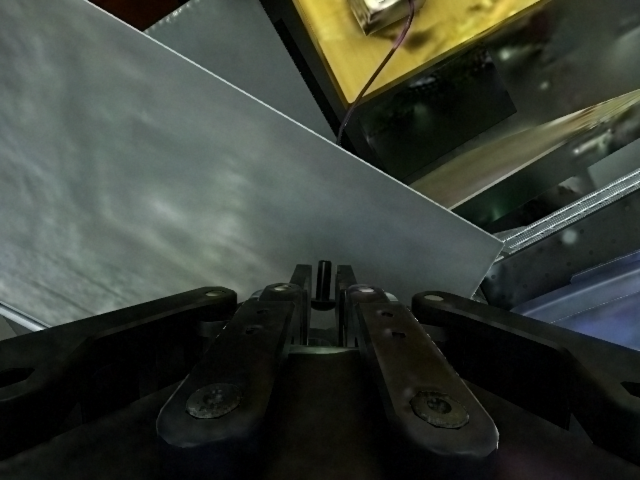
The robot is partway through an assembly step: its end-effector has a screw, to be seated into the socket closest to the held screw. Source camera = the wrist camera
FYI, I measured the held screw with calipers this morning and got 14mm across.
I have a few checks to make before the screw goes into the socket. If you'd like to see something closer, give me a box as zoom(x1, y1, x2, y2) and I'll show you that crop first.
zoom(240, 240, 370, 370)
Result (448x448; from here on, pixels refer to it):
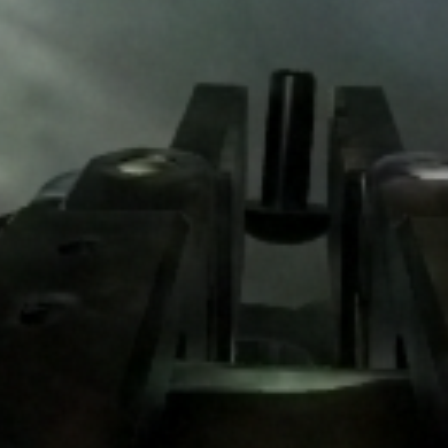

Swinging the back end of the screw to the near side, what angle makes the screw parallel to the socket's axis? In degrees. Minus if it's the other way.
10

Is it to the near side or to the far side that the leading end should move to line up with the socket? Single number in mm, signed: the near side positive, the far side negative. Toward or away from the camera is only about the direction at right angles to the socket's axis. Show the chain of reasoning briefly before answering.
Leading end at (281, 241), socket at (253, 367)
Gap along the axis ≈ 16.9 mm
Pushed straight in, it lands at (271, 368)
Its miss has a component of 0.6 px to the far side
Scale that way ≈ 3.58 px/mm
Offset = 0.6 / 3.58 = 0.2 mm
Answer: 0.2

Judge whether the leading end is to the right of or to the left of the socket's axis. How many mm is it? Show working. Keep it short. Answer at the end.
Leading end at (281, 241), socket at (253, 367)
Gap along the axis ≈ 16.9 mm
Pushed straight in, it lands at (271, 368)
Its miss has a component of 18.3 px right
Scale that way ≈ 7.82 px/mm
Offset = 18.3 / 7.82 = 2.3 mm
Answer: Right, 2.3 mm
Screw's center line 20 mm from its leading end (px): (292, 82)
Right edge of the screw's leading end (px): (326, 244)
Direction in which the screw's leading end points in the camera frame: [-0.07, 1.00, -0.06]
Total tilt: 10°
